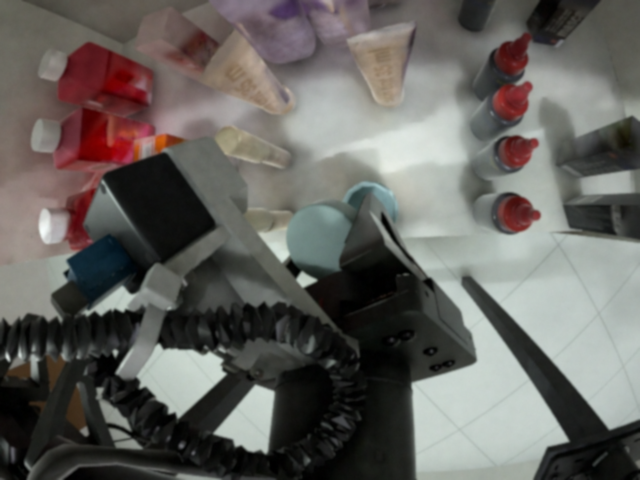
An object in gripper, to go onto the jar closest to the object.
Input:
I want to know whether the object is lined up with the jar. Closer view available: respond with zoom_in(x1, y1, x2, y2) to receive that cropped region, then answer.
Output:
zoom_in(230, 130, 420, 320)
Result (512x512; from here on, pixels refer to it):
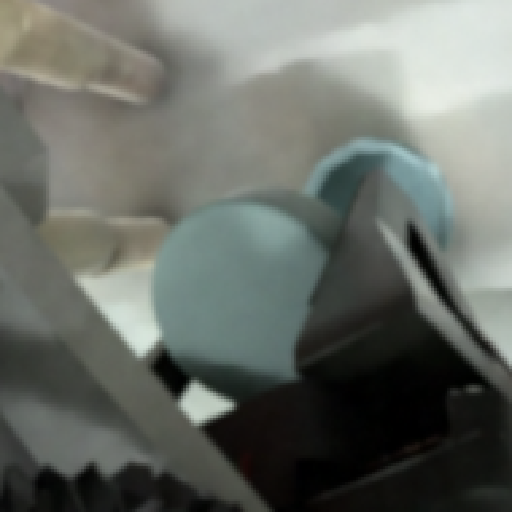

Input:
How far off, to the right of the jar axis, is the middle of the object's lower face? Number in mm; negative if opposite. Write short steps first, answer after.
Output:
Leading end at (276, 285), jar at (371, 215)
Gap along the axis ≈ 34.3 mm
Pushed straight on, it lands at (304, 272)
Its miss has a component of 66.5 px to the left
Scale that way ≈ 4.08 px/mm
Offset = 66.5 / 4.08 = 16.3 mm
Answer: -16.3

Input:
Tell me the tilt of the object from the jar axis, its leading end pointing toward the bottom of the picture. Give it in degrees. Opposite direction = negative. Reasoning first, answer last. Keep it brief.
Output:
Leading end at (276, 285)
10 mm back along its center line: (257, 300)
If it were straight, that would be at (265, 289)
The difference has a component of 10.6 px toward the bottom of the picture
At about 5.15 px/mm, that's 10.6 / 5.15 = 2.1 mm
Its back end leans asin(2.1 / 10) = 12° that way, so its leading end points toward the top of the picture
Answer: -12

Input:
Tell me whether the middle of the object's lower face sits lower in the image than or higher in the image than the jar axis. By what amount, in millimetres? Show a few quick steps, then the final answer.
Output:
Leading end at (276, 285), jar at (371, 215)
Gap along the axis ≈ 34.3 mm
Pushed straight on, it lands at (304, 272)
Its miss has a component of 57.9 px toward the bottom of the picture
Scale that way ≈ 4.12 px/mm
Offset = 57.9 / 4.12 = 14.1 mm
Answer: Lower, 14.1 mm
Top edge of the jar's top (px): (371, 141)
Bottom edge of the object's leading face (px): (283, 379)
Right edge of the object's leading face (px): (375, 293)
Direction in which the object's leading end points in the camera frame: [0.41, -0.30, 0.86]
